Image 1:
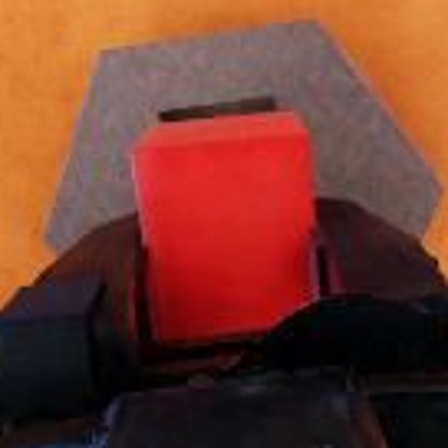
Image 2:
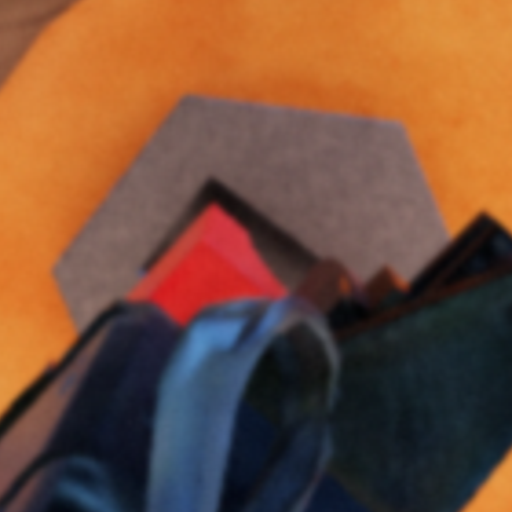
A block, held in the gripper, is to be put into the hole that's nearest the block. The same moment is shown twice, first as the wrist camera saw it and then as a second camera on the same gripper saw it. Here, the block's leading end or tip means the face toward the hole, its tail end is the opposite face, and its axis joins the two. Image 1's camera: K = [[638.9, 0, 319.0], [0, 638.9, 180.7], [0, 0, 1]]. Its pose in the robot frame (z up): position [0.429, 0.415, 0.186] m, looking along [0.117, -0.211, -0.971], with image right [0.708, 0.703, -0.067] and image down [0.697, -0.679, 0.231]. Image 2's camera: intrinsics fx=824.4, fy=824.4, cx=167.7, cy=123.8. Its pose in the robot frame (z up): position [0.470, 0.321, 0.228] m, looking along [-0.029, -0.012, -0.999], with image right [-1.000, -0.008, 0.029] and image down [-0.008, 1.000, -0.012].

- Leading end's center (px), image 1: (239,249)
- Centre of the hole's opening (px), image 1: (236,216)
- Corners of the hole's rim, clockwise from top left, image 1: (157,111), (274,95), (310,315), (201,327)
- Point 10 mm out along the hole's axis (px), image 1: (228,228)
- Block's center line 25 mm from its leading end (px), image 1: (239,296)
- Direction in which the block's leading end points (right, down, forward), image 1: [-0.12, -0.23, 0.96]
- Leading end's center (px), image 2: (271,343)
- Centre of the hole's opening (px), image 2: (270,297)
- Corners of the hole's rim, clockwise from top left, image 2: (210,175), (403,321), (330,420), (136,273)
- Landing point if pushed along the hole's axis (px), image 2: (254,316)
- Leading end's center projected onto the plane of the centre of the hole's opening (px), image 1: (258,215)
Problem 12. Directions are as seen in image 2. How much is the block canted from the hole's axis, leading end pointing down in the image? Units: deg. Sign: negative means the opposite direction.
-7
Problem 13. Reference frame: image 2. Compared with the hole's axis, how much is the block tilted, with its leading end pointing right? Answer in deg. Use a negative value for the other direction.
8
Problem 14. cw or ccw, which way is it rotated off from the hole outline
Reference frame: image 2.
cw
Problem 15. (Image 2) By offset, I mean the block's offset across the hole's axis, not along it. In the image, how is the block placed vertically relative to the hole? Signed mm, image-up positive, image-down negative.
-4.4 mm
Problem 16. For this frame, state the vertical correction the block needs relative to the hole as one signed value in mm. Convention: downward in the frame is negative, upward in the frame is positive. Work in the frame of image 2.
+4.4 mm
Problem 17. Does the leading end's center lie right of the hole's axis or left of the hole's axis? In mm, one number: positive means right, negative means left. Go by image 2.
-3.8
